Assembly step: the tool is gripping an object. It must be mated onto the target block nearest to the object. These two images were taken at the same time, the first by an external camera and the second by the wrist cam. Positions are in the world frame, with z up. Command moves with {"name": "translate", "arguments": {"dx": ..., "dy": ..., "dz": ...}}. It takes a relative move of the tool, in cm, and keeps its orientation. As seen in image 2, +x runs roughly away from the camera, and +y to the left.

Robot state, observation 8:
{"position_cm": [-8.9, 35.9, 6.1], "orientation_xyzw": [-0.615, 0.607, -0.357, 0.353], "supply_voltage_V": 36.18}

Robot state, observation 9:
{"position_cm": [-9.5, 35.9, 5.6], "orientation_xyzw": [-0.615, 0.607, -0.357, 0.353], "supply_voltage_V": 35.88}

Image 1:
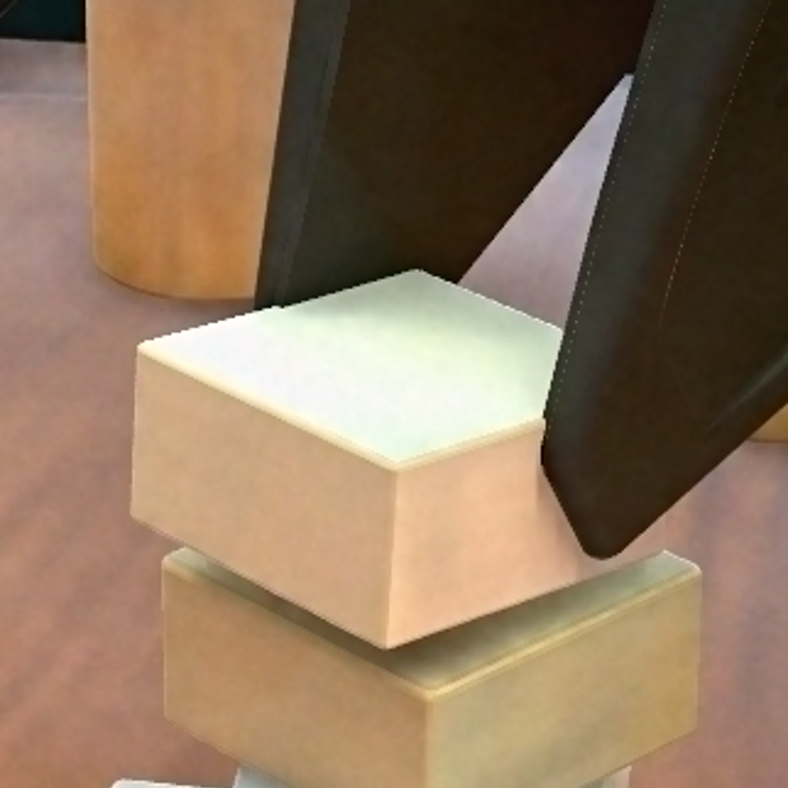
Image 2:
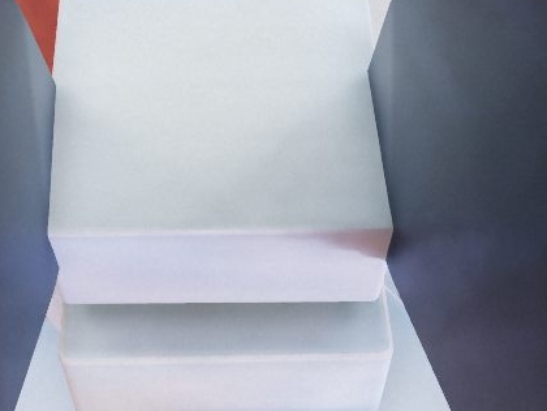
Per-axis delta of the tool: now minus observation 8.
[-0.6, 0.0, -0.5]
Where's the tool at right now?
[-9.5, 35.9, 5.6]
